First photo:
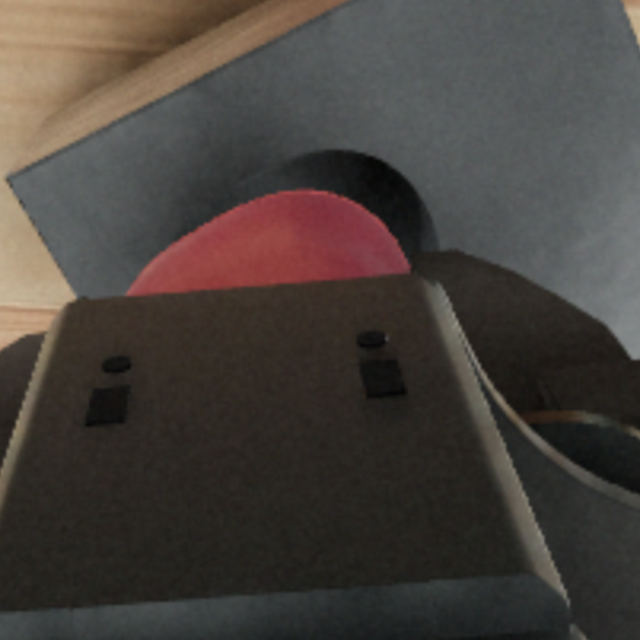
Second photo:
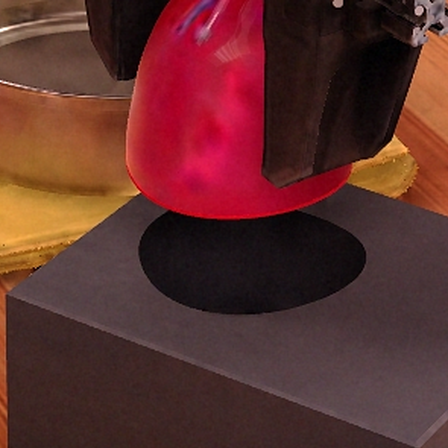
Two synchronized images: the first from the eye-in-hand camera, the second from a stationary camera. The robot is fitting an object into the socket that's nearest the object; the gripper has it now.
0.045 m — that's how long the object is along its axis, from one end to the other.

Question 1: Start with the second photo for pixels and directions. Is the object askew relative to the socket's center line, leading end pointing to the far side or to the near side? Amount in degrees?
0 degrees

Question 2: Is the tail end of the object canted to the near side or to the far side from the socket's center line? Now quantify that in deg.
0 degrees

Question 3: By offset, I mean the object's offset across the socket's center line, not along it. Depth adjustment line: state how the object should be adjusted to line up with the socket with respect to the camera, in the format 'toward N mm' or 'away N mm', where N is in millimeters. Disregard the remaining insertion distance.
toward 4 mm

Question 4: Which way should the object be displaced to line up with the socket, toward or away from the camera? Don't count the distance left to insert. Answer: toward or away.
toward

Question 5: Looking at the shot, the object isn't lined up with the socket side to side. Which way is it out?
Left
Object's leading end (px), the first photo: (276, 340)
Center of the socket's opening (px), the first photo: (307, 292)
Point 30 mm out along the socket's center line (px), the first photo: (317, 373)
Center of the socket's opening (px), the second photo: (250, 254)
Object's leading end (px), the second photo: (237, 163)
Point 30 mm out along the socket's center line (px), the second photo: (256, 116)
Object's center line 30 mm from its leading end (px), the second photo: (243, 21)
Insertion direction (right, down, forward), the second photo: [-0.04, 0.85, 0.52]
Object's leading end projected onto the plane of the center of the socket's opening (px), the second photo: (234, 243)
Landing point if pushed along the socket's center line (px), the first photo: (273, 295)

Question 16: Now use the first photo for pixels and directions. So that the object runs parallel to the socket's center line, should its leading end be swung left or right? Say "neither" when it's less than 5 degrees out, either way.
neither
